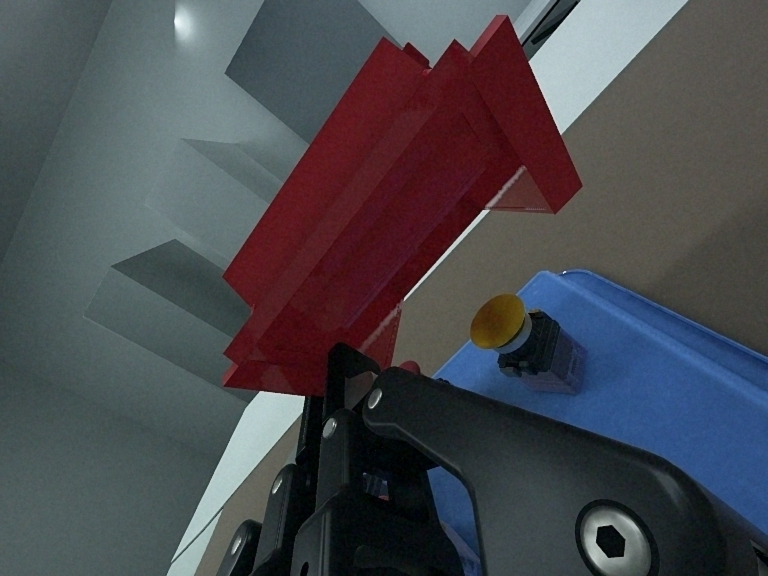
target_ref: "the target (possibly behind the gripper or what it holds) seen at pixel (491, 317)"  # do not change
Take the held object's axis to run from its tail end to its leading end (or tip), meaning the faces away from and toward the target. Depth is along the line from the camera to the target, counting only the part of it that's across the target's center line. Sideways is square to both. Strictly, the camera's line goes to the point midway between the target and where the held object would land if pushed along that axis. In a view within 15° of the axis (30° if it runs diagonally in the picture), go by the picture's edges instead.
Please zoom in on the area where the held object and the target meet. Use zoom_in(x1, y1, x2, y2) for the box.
zoom_in(320, 20, 700, 400)
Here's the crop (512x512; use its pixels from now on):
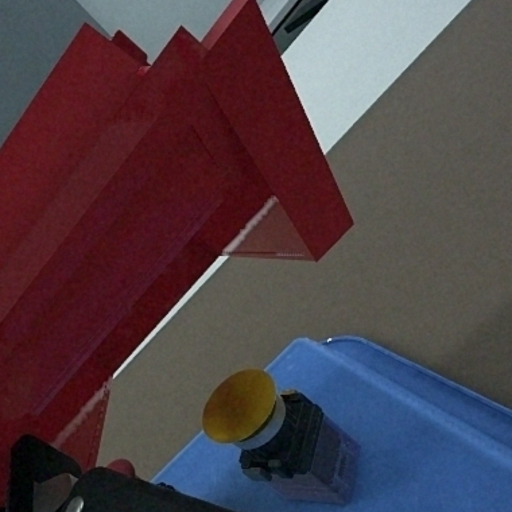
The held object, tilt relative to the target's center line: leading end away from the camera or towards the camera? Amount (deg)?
Towards, 12°
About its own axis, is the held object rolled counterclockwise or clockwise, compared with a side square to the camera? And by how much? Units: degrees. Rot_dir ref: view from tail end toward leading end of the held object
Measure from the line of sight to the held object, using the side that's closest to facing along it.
Clockwise, 6°
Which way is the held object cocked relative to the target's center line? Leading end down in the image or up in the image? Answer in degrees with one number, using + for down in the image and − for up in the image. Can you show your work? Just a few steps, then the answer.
Leading end at (172, 338)
50 mm back along its center line: (83, 262)
If it were straight, that would be at (83, 265)
The difference has a component of 2.4 px up in the image
At about 2.47 px/mm, that's 2.4 / 2.47 = 1.0 mm
Its tail end leans asin(1.0 / 50) = 1° that way, so its leading end points down in the image
So: +1
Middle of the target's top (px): (231, 400)
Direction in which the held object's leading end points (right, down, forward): [0.77, 0.64, 0.07]
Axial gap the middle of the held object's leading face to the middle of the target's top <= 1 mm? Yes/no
No
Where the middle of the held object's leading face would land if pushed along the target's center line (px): (238, 392)
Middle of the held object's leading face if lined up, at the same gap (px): (165, 347)
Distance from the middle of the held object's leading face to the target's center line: 4.9 mm
